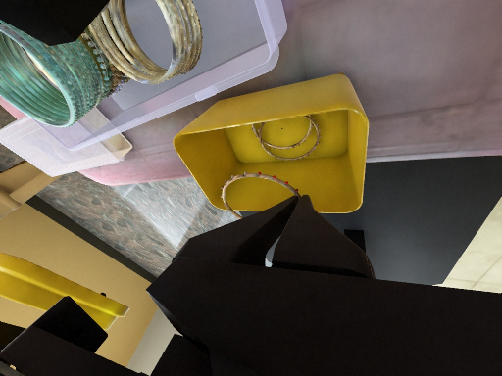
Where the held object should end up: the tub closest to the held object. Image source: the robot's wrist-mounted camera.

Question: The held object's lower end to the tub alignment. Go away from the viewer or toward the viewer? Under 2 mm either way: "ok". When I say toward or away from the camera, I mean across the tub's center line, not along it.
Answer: toward
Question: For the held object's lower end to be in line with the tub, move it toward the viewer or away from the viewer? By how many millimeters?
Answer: toward, 3.7 mm
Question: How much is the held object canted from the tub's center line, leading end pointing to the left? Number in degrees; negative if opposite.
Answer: 0.5
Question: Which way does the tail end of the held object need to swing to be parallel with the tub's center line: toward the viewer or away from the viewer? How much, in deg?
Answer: toward, 0.7°
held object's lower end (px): (262, 203)
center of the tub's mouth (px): (264, 174)
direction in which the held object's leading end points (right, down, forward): [0.27, -0.71, 0.64]
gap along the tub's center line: 22.5 mm
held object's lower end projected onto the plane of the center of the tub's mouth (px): (269, 180)
